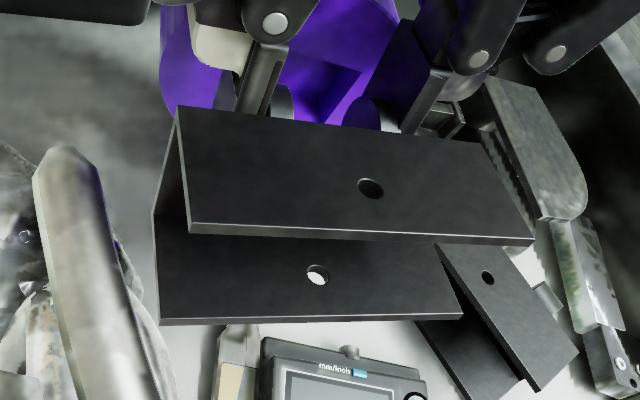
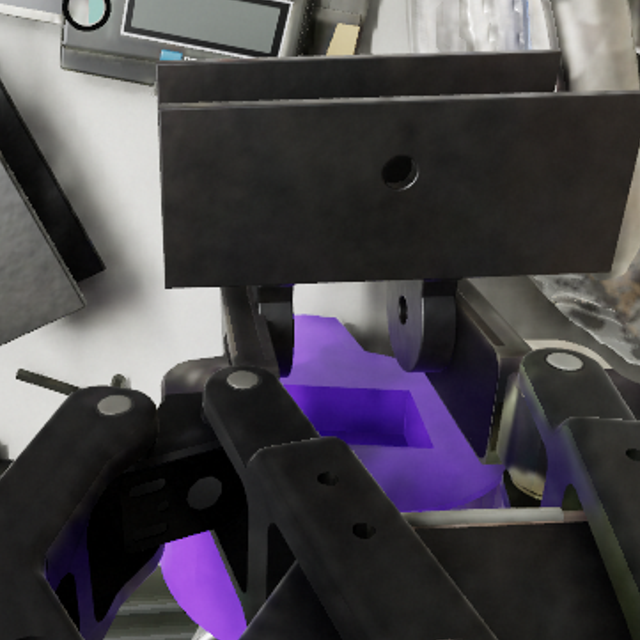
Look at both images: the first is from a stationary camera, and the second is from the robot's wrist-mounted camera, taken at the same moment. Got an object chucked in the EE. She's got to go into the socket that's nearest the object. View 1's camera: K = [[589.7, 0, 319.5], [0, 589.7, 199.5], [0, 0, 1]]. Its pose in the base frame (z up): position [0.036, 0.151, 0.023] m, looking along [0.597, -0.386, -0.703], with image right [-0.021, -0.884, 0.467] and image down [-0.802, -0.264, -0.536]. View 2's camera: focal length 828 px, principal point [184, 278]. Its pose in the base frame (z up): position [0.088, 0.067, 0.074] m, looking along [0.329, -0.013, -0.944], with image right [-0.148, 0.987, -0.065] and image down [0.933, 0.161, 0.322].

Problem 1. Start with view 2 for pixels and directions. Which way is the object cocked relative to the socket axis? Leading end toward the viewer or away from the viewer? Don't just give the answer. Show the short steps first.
If it were straight, the object would be seen about 66° from end-on
It's seen about 58° from end-on
Its back end leans 66 - 58 = 8° toward the viewer, so its leading end points away from the viewer
Answer: Away
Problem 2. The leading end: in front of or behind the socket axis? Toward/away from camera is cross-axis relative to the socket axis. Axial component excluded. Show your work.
View 2: leading end at [340, 365], socket at [333, 413]
View 1: leading end at [308, 105], socket at [287, 85]
Let g be the gap along the axis, d the offset away from view 2's camera, and s the offset to the right in view 2
s ≈ 0.5 mm
In view 2 it looks 9.6 mm out along the axis: 0.89 g + 0.46 d = 9.6
In view 1 it looks 5.0 mm across the axis (right is positive): -0.64 d - 0.77 s = 5.0
Solving: g = 15.1 mm, d = -8.4 mm
Answer: In front
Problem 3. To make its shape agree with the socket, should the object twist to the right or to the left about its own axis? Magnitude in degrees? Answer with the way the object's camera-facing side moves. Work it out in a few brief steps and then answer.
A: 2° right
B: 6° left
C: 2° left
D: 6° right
Across its leading end, its midline runs from [250, 368] to [428, 361]
Matched to the socket, that would run from [249, 363] to [431, 366]
So it's rolled about 6° to the right
Answer: B
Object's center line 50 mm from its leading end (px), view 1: [355, 252]
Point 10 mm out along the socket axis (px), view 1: [290, 110]
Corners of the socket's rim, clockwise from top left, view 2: [245, 382], [409, 390], [434, 448], [246, 438]
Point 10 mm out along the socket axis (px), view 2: [337, 371]
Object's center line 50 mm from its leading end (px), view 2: [359, 121]
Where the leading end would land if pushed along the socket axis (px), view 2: [333, 432]
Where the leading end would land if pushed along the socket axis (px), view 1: [301, 66]
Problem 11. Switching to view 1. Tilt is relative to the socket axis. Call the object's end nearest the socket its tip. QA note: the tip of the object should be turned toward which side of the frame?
Right
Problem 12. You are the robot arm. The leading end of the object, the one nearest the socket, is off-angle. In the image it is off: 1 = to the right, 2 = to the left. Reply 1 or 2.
2
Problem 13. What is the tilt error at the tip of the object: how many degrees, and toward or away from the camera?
6° away from the camera
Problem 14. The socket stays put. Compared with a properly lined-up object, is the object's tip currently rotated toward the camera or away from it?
The tip is rotated 6° away from the camera.
